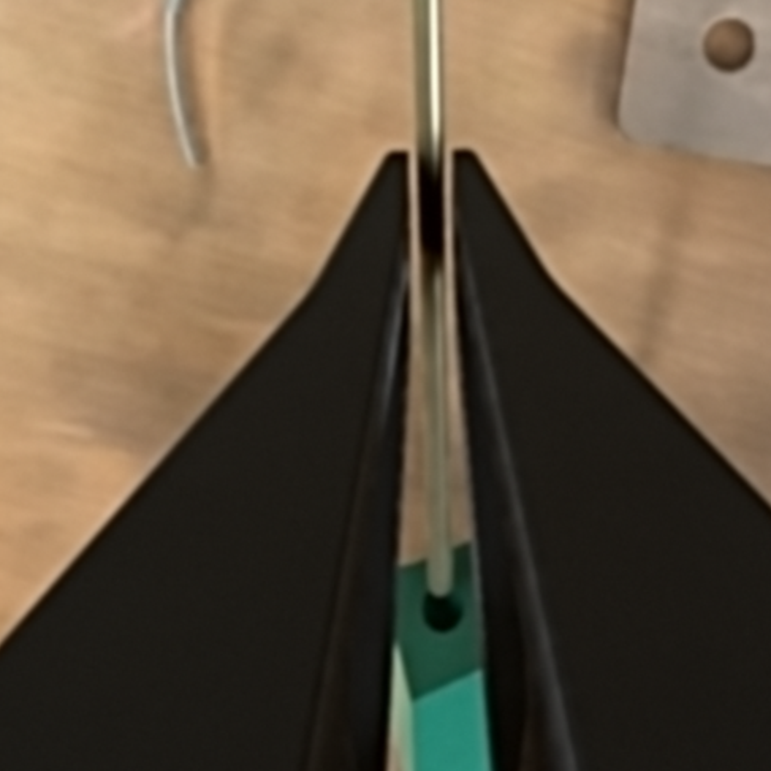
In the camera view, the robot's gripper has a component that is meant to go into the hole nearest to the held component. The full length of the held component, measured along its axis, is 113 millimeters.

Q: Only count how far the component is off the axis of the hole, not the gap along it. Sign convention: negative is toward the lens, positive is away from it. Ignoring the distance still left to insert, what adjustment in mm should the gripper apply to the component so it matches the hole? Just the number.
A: -2
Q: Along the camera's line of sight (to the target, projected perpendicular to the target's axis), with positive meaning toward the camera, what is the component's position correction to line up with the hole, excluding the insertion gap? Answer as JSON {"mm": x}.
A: {"mm": 2}
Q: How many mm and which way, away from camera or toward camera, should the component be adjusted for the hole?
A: 2 mm toward the camera.
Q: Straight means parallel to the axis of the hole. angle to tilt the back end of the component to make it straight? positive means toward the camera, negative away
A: +2.5°
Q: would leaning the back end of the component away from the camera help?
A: no
